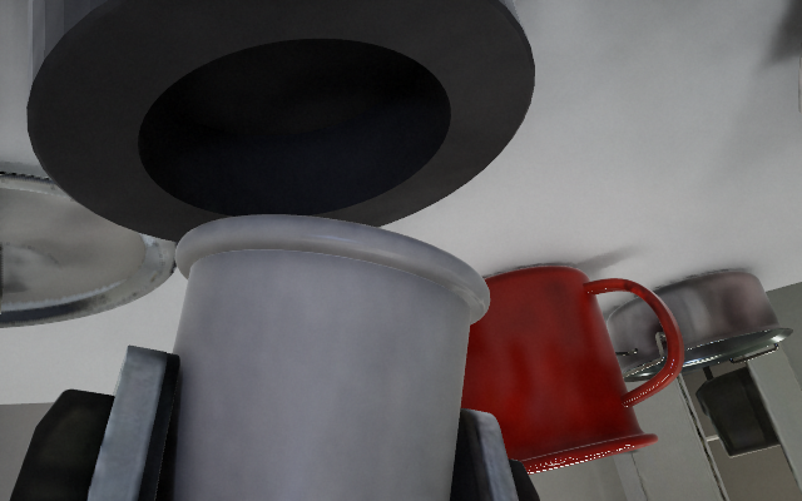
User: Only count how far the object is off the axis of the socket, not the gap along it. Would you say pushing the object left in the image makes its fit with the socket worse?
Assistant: No

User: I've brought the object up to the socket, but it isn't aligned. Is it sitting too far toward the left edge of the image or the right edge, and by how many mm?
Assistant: The right edge, 2 mm

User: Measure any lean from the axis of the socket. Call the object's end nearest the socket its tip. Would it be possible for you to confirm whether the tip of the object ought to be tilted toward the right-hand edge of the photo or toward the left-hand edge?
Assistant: It ought to be tilted toward the left-hand edge.

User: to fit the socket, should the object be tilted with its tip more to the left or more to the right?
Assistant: left

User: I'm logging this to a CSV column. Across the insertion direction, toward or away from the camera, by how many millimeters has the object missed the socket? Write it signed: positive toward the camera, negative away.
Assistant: -1

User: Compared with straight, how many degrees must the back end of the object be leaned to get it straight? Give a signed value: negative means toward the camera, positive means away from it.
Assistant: -4°

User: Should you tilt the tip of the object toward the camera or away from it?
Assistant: away
